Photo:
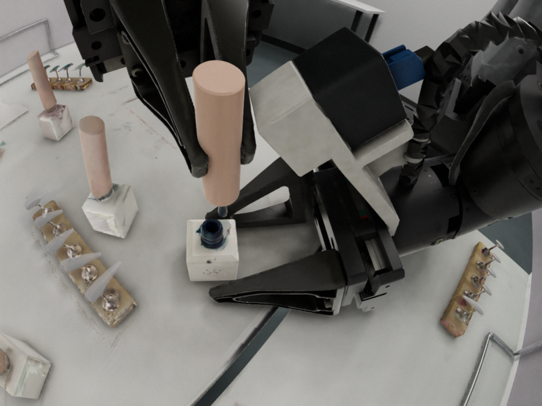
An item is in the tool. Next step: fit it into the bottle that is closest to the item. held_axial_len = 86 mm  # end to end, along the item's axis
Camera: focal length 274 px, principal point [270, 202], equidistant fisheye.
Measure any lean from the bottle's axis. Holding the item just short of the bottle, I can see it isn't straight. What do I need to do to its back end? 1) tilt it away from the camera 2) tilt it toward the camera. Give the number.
1

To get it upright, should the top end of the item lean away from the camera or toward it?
away

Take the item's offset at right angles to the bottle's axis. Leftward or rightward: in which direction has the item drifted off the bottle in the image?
Rightward

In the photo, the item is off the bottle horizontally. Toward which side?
The right side

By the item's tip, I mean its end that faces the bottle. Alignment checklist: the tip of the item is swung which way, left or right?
right

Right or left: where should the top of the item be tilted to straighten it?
right

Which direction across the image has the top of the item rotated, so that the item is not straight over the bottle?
Left
